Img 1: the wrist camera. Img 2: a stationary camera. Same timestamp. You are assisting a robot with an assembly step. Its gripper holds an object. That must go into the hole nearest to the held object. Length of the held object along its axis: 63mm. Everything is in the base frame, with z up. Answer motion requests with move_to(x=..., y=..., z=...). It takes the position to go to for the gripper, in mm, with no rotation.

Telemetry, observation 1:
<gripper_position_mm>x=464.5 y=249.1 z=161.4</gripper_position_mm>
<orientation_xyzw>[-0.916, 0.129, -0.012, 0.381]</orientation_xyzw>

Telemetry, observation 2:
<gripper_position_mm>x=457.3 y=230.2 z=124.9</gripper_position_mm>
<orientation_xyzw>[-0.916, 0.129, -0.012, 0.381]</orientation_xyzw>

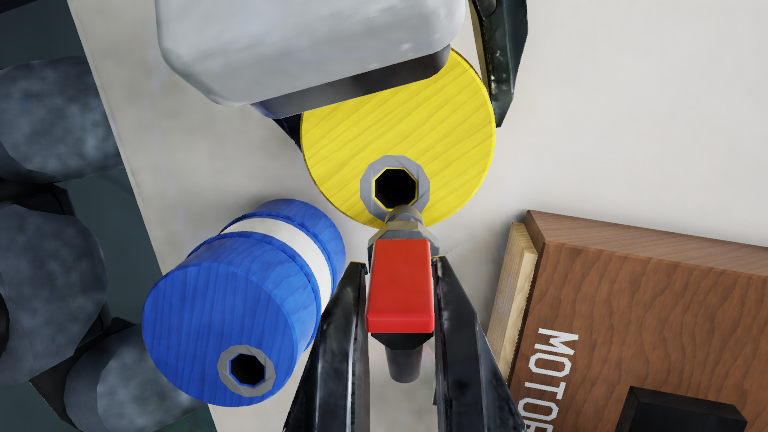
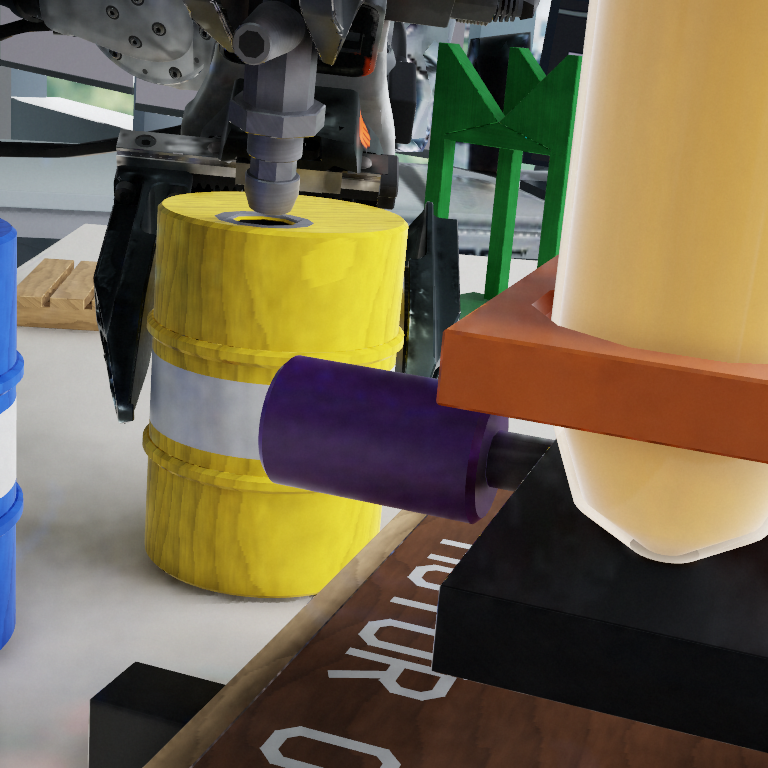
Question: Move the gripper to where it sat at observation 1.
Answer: move_to(x=464.5, y=249.1, z=161.4)
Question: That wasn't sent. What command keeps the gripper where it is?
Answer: move_to(x=457.3, y=230.2, z=124.9)
